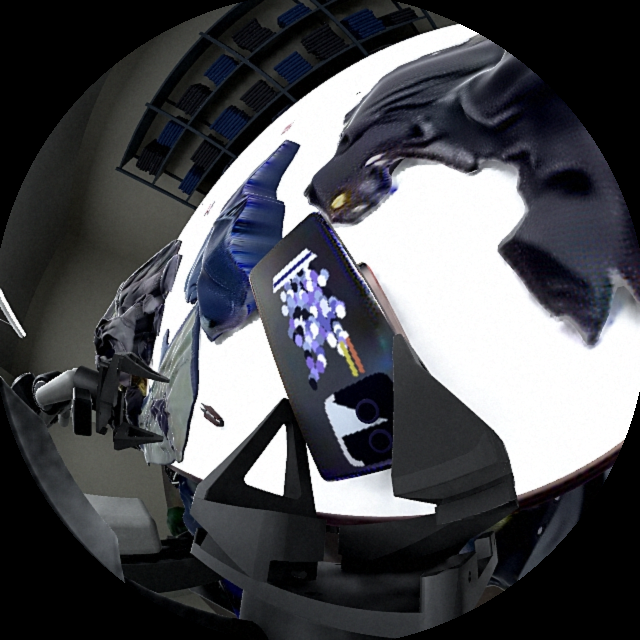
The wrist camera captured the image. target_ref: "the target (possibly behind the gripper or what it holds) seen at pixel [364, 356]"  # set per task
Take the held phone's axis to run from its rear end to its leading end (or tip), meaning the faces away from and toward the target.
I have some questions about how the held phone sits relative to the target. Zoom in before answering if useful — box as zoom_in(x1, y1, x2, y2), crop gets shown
zoom_in(170, 200, 540, 570)
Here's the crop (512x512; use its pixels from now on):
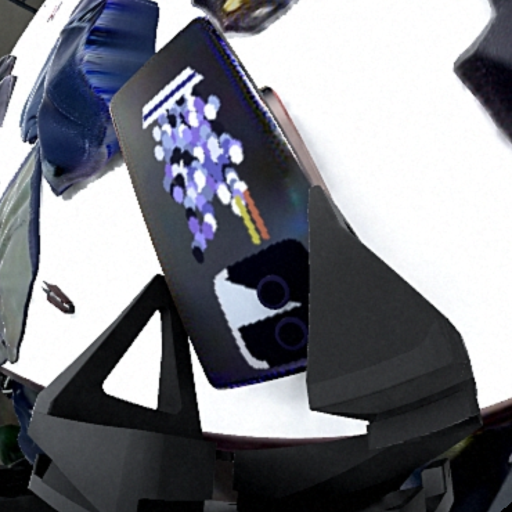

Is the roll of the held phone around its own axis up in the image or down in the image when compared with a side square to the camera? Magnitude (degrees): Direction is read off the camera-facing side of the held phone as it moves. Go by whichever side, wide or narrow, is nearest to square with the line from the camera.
34 degrees up

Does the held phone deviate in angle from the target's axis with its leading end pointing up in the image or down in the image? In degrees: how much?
7 degrees up

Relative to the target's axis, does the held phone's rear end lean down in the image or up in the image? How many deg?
7 degrees down

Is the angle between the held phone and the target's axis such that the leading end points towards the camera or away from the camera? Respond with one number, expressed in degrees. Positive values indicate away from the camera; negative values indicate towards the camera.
8

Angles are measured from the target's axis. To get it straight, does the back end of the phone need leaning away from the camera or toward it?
Away from the camera

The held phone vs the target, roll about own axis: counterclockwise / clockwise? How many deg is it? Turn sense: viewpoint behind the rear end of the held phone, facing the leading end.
1 degree counterclockwise

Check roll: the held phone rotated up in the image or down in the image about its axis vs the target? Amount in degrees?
1 degree up

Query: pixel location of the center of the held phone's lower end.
x=218, y=193

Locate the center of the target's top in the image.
x=269, y=216

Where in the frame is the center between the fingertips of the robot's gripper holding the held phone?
x=234, y=246

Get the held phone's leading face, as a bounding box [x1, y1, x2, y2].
[117, 17, 387, 384]

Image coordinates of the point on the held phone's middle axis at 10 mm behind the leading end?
x=205, y=191

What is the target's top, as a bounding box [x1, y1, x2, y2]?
[190, 81, 385, 372]

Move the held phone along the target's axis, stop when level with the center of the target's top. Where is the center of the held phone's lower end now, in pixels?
x=271, y=211

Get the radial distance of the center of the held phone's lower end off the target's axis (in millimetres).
3.2
